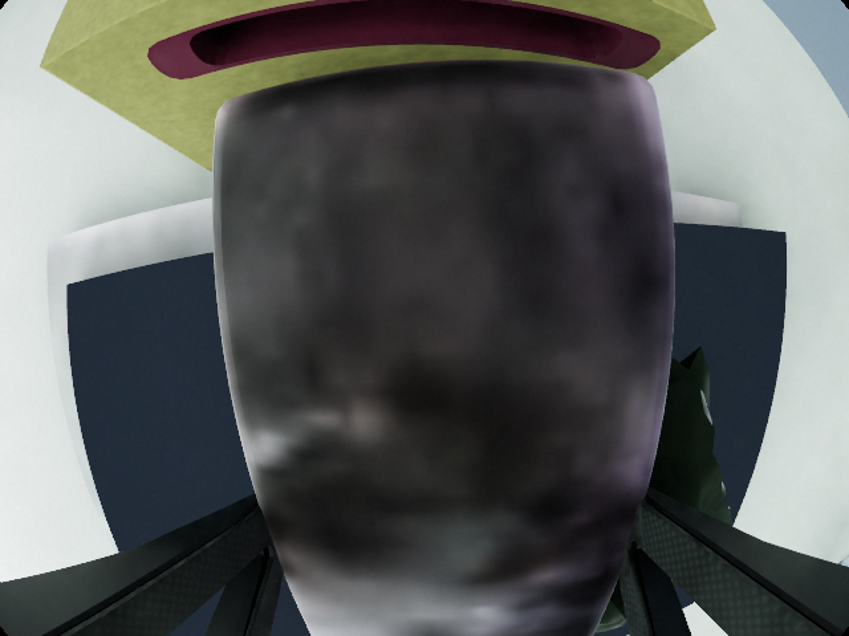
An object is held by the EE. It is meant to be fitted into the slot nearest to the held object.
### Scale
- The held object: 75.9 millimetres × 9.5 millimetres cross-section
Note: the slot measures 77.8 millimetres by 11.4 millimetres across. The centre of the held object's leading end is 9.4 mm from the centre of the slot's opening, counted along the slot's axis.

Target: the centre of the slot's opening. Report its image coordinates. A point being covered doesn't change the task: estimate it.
[413, 21]

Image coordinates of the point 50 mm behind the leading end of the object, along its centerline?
[445, 376]

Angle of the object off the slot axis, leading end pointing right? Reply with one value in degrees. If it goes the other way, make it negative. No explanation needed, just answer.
1

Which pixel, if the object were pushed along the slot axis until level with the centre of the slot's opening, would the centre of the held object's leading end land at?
[426, 26]

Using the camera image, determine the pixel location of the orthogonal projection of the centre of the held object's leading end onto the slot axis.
[415, 62]

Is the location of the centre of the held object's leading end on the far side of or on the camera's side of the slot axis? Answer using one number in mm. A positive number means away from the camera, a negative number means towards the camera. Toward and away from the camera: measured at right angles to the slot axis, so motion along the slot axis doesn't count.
1.8

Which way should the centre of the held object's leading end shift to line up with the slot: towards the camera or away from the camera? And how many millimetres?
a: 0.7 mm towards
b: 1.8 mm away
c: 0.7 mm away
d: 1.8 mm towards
d

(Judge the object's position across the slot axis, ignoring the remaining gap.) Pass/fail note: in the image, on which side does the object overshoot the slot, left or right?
Right

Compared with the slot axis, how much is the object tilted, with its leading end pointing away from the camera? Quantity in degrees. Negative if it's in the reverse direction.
-4

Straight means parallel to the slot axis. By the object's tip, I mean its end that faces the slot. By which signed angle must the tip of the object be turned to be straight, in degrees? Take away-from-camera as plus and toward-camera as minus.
+4°

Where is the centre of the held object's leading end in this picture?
[429, 67]

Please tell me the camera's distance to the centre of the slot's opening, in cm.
6.7 cm

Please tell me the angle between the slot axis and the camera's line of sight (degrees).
48°

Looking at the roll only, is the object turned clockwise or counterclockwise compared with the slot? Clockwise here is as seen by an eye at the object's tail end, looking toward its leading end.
counterclockwise

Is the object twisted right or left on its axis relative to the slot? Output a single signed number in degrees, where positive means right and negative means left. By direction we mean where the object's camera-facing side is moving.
-9
